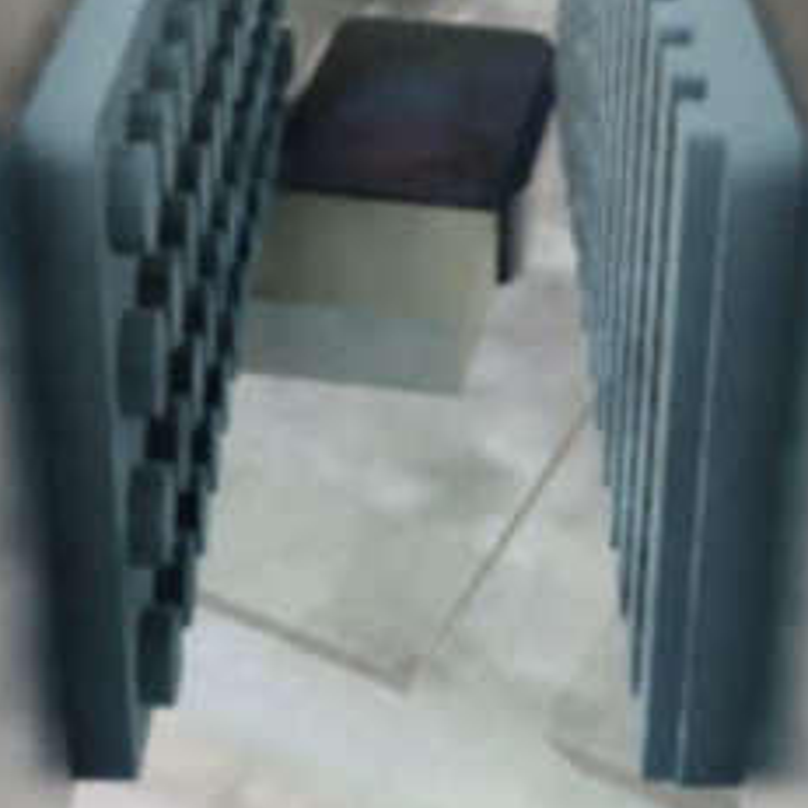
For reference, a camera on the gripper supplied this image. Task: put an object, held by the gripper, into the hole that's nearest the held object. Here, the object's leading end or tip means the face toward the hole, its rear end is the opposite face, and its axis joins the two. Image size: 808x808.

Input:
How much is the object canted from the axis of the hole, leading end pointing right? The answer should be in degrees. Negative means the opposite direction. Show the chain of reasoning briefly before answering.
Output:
Leading end at (401, 250)
10 mm back along its center line: (399, 88)
If it were straight, that would be at (394, 106)
The difference has a component of 6.2 px right
At about 19.38 px/mm, that's 6.2 / 19.38 = 0.3 mm
Its rear end leans asin(0.3 / 10) = 2° that way, so its leading end points left
Answer: -2
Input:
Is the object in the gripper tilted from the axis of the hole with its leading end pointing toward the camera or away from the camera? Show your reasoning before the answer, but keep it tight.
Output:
If it were straight, the object would be seen about 47° from end-on
It's seen about 57° from end-on
Its rear end leans 57 - 47 = 10° away from the camera, so its leading end points toward the camera
Answer: toward
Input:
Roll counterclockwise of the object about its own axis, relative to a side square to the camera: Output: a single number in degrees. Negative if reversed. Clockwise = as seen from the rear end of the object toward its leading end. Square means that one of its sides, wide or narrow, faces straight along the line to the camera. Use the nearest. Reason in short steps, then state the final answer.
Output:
Across its leading end, its midline runs from (273, 236) to (531, 263)
Square to the camera, that would run from (269, 251) to (533, 248)
So it's rolled about 12° clockwise
Answer: -12
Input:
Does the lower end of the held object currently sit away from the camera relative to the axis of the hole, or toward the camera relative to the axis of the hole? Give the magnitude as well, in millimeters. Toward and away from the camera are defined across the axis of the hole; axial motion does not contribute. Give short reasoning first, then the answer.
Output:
Leading end at (401, 250), hole at (405, 402)
Gap along the axis ≈ 13.9 mm
Pushed straight in, it lands at (409, 423)
Its miss has a component of 21.3 px toward the camera
Scale that way ≈ 12.33 px/mm
Offset = 21.3 / 12.33 = 1.7 mm
Answer: toward, 1.7 mm
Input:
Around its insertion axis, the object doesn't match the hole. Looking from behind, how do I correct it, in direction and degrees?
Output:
Clockwise by 17°
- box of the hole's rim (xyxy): [103, 185, 671, 676]
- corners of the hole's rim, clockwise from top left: (402, 185), (671, 276), (410, 676), (103, 545)
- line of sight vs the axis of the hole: 43 degrees
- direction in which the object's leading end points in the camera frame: [-0.01, 0.84, 0.54]
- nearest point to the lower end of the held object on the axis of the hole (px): (396, 229)
